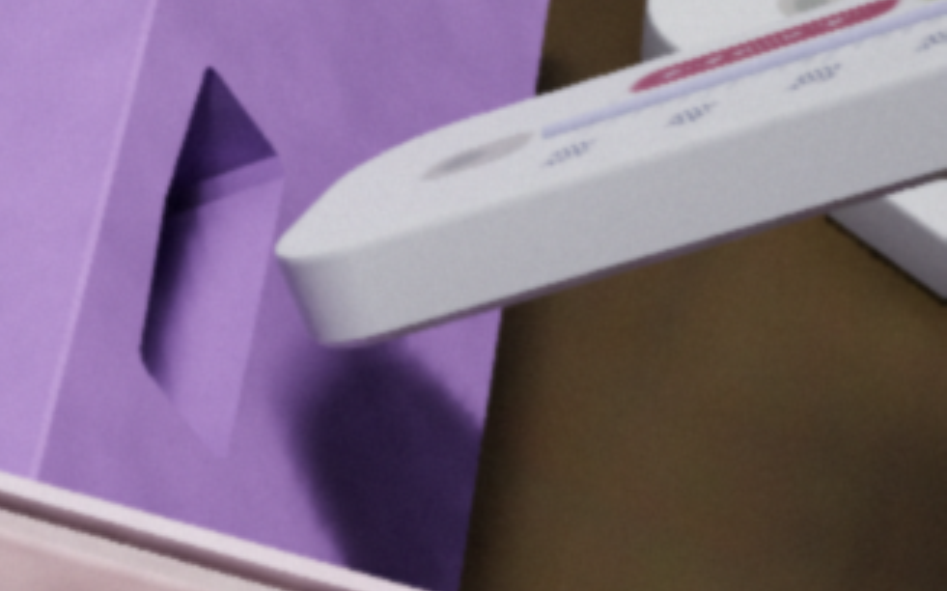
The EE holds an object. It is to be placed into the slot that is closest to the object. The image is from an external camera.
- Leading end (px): (319, 259)
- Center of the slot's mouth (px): (212, 253)
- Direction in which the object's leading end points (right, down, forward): [-0.82, 0.27, 0.51]
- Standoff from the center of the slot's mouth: 8.2 mm
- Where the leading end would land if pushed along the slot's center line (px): (232, 288)
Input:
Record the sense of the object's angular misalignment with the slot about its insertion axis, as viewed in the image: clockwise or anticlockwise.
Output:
clockwise
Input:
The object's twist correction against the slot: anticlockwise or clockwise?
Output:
The twist correction is anticlockwise.
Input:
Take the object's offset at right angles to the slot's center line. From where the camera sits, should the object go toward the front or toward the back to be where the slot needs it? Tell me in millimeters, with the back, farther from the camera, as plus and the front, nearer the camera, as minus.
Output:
-1.5 mm
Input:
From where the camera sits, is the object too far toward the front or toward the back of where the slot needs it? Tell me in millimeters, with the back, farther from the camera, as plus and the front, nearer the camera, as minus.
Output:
+1.5 mm
